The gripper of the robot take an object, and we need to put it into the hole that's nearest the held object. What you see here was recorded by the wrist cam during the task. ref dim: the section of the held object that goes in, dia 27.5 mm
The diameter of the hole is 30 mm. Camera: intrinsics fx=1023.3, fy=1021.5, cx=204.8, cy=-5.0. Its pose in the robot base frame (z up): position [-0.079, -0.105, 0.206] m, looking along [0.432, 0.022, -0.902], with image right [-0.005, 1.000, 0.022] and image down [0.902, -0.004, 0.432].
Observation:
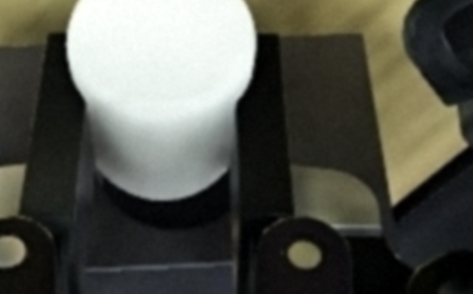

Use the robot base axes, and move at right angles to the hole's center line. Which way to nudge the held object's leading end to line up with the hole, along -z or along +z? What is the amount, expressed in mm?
1.6 mm -z

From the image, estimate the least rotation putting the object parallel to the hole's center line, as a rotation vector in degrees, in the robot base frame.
[0, 0, 0]

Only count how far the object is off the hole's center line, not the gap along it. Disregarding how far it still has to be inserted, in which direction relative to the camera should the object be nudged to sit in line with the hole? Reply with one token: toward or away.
away

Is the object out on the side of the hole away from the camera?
No

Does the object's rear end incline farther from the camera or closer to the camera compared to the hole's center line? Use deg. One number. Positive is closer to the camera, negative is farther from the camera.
0

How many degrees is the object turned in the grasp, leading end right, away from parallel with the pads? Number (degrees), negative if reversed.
0

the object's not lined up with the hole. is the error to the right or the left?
to the left

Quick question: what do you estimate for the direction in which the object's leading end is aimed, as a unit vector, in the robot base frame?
[0.87, -0.01, -0.50]

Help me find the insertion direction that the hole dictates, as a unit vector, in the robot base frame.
[0.87, 0.00, -0.50]
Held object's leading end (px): (163, 131)
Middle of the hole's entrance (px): (176, 151)
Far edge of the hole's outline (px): (173, 79)
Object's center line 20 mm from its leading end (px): (162, 72)
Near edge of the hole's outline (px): (178, 230)
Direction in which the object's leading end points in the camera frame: [-0.02, 0.57, 0.82]
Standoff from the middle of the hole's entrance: 11.4 mm
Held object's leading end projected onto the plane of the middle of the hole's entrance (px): (164, 160)
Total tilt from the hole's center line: 0°
